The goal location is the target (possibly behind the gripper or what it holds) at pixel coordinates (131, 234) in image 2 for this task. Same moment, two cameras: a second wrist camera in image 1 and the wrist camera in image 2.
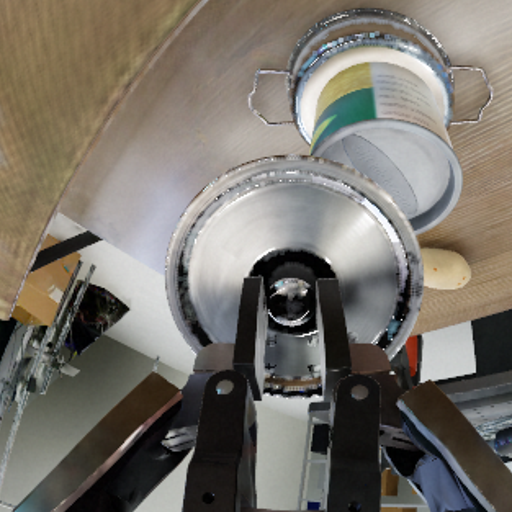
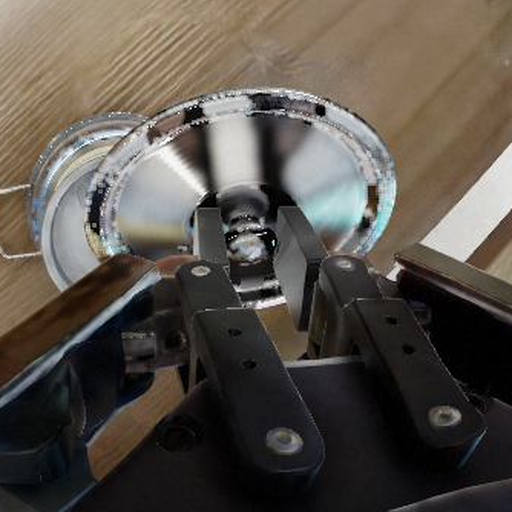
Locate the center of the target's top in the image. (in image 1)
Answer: (379, 192)
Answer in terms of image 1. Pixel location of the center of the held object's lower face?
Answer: (293, 289)
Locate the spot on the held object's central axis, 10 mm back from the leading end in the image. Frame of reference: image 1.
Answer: (291, 300)
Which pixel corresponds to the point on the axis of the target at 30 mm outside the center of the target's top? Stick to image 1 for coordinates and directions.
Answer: (382, 250)
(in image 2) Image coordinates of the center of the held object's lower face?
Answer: (242, 215)
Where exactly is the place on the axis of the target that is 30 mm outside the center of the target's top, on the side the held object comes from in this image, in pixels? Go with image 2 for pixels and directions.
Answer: (139, 254)
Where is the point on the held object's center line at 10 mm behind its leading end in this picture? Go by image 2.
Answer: (246, 239)
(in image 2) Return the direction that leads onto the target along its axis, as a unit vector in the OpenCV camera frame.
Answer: [-0.13, -0.14, 0.98]
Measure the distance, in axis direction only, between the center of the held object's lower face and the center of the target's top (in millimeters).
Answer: 40.9 mm
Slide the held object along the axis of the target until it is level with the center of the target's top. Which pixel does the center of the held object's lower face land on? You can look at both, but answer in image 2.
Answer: (212, 195)
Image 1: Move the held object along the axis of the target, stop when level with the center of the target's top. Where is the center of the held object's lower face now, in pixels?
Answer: (304, 210)
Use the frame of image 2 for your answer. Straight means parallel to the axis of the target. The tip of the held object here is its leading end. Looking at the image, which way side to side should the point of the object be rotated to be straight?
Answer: Left
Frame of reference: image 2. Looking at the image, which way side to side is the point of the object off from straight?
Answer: Right
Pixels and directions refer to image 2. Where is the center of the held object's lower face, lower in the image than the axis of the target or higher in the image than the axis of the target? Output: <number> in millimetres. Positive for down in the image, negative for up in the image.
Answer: -14.2
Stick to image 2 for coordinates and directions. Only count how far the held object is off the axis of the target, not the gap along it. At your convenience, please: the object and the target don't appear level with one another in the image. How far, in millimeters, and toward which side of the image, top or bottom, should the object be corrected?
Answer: Toward the bottom, 14.2 mm
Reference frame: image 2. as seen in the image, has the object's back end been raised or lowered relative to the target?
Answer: it's been lowered.
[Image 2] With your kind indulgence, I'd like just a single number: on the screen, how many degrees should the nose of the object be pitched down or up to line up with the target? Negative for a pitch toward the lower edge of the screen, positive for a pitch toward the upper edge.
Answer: -36°
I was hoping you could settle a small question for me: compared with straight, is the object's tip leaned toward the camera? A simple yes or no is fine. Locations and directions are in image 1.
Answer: No
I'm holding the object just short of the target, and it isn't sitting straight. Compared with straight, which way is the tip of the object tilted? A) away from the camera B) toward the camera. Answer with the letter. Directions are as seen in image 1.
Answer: A
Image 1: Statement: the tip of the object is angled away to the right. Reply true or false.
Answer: false
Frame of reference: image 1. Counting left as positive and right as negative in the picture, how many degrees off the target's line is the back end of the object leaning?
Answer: -5°
